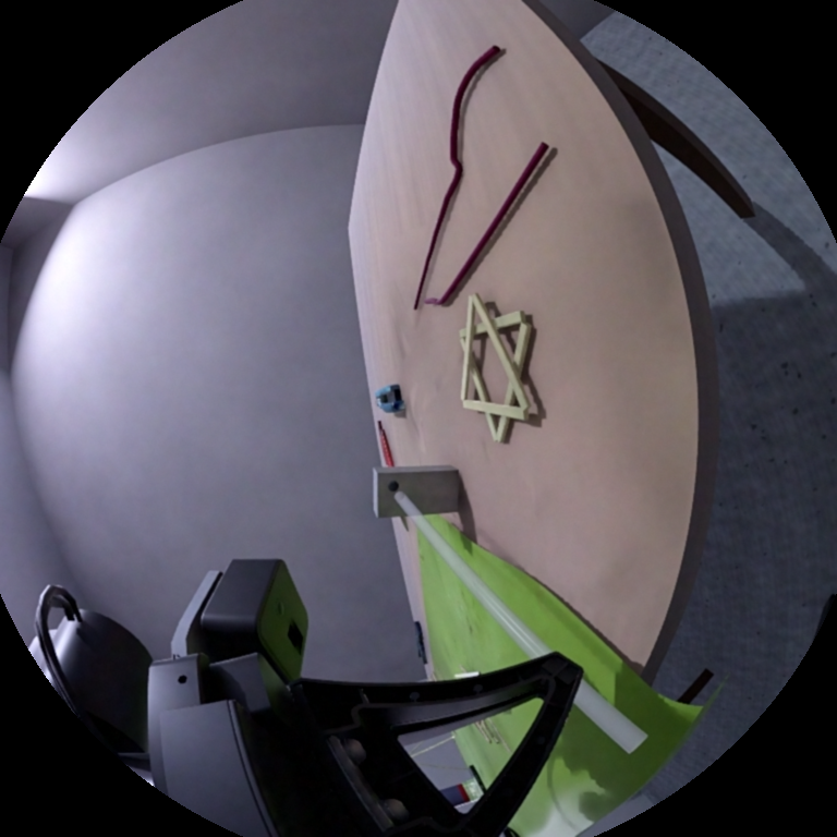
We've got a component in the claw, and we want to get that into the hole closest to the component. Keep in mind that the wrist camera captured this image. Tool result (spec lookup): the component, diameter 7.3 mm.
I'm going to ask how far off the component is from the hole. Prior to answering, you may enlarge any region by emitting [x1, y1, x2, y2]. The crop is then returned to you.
[350, 450, 460, 560]
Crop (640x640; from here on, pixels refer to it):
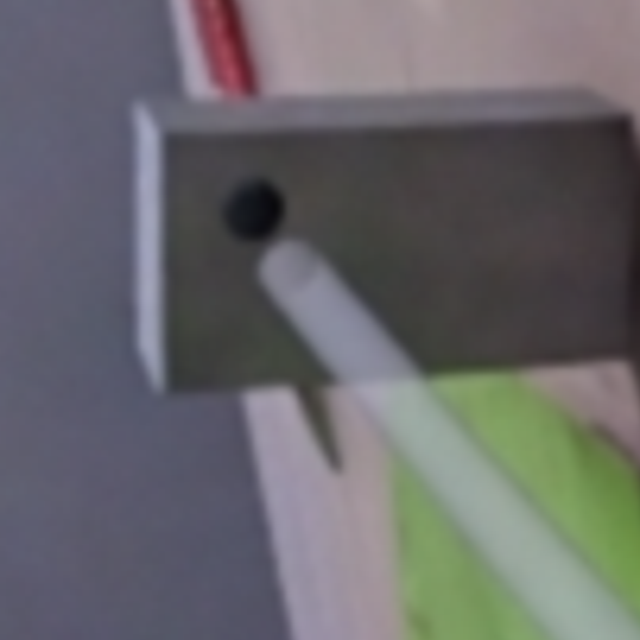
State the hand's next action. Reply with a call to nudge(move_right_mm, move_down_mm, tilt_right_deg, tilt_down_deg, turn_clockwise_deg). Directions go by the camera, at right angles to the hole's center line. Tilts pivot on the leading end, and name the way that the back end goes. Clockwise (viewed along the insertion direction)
nudge(-2.8, -5.3, -7, -9, 0)
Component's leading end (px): (290, 267)
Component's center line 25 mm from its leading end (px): (366, 360)
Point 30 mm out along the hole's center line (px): (305, 278)
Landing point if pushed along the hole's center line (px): (276, 250)
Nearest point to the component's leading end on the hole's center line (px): (266, 227)
